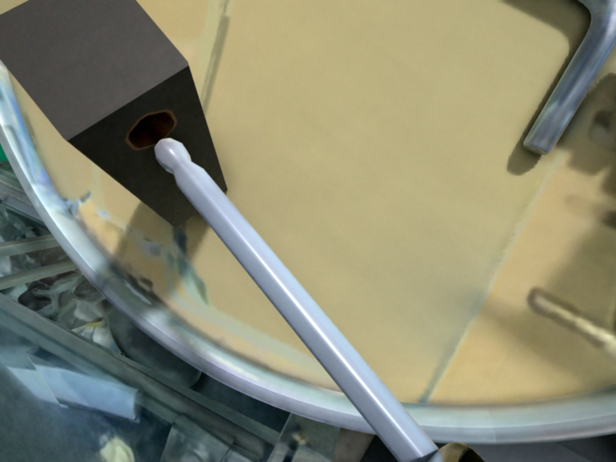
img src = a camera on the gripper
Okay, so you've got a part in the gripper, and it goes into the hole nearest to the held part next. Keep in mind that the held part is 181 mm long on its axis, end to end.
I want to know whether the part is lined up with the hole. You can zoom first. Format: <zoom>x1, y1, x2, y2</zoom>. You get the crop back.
<zoom>50, 50, 280, 280</zoom>
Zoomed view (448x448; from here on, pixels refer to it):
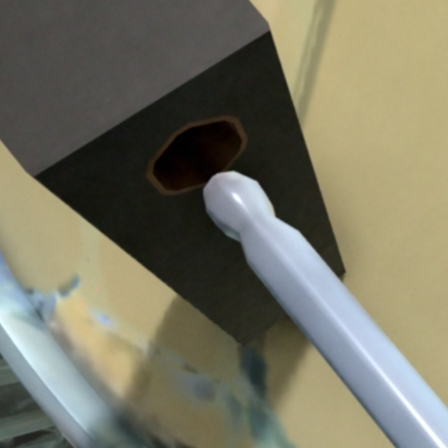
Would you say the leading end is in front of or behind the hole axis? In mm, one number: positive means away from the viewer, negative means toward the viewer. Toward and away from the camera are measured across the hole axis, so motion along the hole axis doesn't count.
-3.7
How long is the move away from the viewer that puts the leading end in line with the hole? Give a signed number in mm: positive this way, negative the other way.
3.7
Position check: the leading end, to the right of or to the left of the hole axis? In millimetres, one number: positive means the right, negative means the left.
-0.1
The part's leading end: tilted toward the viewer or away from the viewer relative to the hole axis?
away
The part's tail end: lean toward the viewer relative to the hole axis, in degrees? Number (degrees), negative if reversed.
11
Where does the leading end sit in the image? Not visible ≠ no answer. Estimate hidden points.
(223, 187)
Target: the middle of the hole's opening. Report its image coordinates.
(199, 156)
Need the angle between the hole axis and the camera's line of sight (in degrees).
60
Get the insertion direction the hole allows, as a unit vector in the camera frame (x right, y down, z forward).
[-0.64, -0.76, 0.06]
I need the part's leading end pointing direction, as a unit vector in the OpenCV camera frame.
[-0.65, -0.72, 0.24]
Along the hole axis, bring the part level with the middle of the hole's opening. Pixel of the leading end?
(186, 143)
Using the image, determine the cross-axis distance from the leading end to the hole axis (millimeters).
3.7
